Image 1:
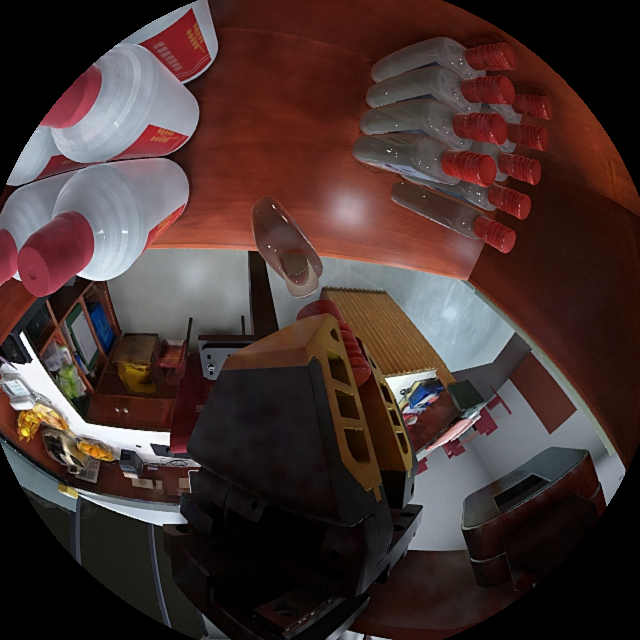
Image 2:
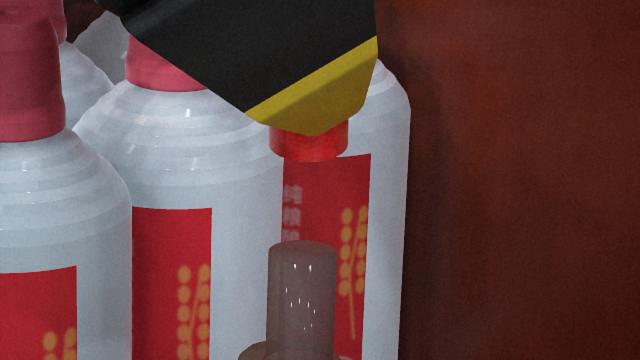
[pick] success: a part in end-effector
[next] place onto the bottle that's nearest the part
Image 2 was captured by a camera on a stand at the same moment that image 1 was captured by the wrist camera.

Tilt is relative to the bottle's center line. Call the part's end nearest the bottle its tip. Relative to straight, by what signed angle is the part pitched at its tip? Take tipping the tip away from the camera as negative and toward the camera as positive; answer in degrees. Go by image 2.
-8°
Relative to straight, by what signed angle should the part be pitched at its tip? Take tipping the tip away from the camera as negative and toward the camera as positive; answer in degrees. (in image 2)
+8°
